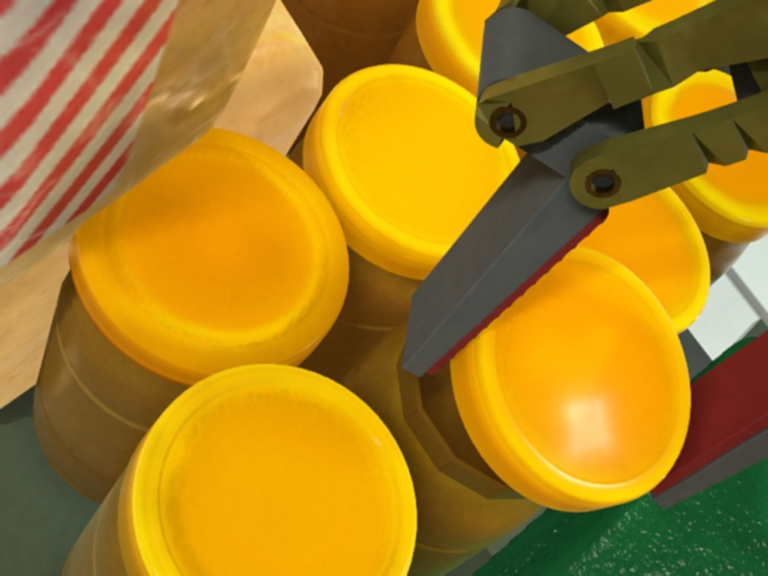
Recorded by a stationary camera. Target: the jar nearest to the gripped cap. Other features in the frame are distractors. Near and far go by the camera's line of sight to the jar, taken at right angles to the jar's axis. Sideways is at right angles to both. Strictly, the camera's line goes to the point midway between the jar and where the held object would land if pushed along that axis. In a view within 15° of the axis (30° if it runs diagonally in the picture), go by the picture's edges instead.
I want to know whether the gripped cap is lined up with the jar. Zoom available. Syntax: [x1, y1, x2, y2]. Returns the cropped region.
[318, 126, 768, 576]
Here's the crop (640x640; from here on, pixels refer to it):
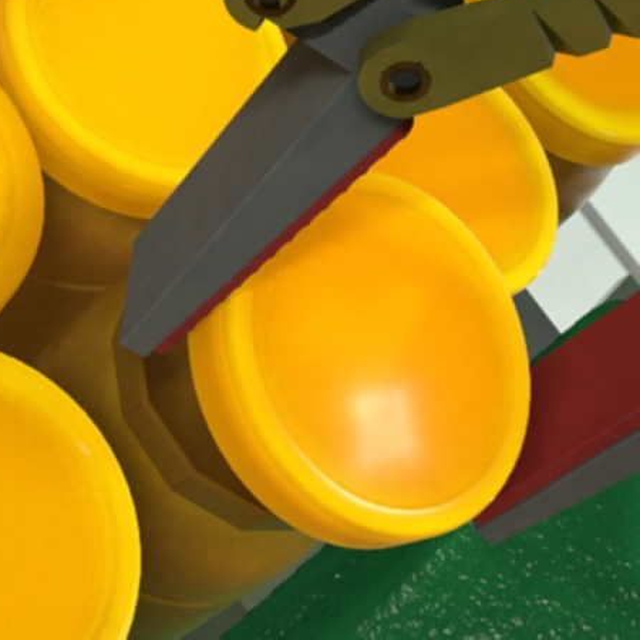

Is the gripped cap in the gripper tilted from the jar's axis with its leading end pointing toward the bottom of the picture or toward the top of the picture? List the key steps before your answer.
Leading end at (347, 359)
10 mm back along its center line: (387, 345)
If it were straight, that would be at (383, 336)
The difference has a component of 9.6 px toward the bottom of the picture
At about 6.67 px/mm, that's 9.6 / 6.67 = 1.4 mm
Its rear end leans asin(1.4 / 10) = 8° that way, so its leading end points toward the top of the picture
So: Up

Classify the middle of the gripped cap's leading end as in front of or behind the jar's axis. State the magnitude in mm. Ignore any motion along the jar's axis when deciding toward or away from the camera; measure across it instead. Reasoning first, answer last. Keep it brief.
Leading end at (347, 359), jar at (271, 367)
Gap along the axis ≈ 14.0 mm
Pushed straight on, it lands at (300, 390)
Its miss has a component of 11.0 px away from the viewer
Scale that way ≈ 4.72 px/mm
Offset = 11.0 / 4.72 = 2.3 mm
So: Behind, 2.3 mm

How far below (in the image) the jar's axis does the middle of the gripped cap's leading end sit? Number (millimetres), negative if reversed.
5.7

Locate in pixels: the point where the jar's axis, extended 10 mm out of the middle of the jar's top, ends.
(303, 345)

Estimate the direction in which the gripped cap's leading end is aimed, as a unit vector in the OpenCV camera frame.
[-0.46, 0.30, 0.83]

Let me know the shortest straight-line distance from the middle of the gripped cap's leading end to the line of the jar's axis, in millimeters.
6.2 mm
